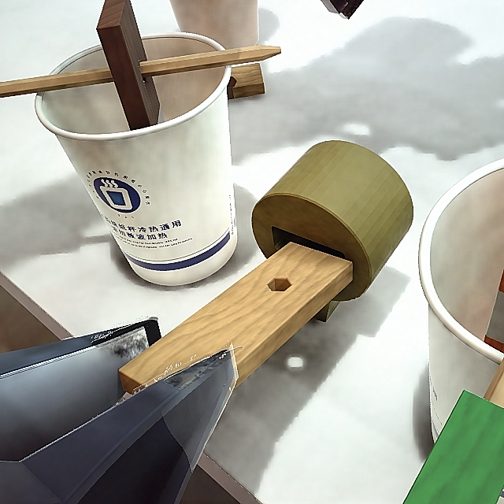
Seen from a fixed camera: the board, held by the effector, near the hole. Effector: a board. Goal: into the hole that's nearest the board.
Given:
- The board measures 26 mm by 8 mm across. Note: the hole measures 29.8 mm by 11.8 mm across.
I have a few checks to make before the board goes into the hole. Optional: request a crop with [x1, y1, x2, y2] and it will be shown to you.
[160, 160, 460, 460]
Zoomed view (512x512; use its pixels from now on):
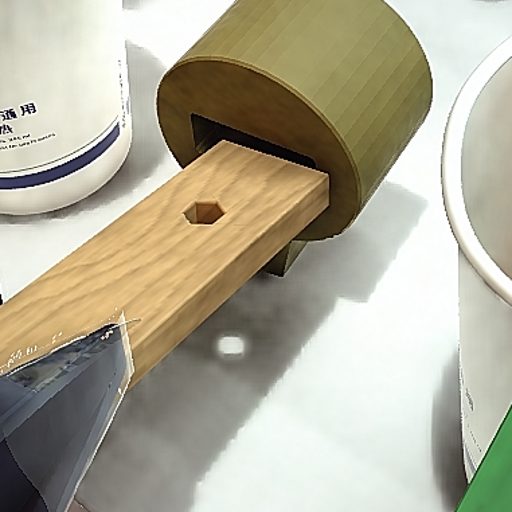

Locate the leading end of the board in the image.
(274, 171)

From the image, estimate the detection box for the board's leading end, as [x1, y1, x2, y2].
[222, 137, 330, 206]

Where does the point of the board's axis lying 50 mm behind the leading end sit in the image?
(114, 303)

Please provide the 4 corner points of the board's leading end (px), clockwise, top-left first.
(222, 137), (330, 172), (330, 206), (224, 169)

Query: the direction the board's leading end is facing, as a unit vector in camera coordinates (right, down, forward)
[0.63, -0.45, 0.63]

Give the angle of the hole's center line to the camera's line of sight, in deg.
55 degrees

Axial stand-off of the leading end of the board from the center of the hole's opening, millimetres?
1.5 mm

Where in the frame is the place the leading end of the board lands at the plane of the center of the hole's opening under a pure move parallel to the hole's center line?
(278, 166)

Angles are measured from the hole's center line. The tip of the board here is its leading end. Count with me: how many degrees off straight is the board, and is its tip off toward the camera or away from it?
10 degrees, away from the camera.

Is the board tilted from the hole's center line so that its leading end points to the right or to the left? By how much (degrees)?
right, 9 degrees

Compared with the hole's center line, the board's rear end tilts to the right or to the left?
left

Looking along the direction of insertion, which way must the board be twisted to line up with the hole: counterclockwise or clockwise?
clockwise

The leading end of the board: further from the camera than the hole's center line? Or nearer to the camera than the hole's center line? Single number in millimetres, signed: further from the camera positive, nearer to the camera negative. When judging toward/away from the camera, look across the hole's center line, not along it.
-2.7

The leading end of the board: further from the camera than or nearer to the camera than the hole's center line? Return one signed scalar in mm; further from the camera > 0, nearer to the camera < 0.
-2.7

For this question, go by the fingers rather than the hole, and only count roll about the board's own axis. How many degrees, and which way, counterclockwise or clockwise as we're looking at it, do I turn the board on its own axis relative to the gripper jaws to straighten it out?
7 degrees counterclockwise
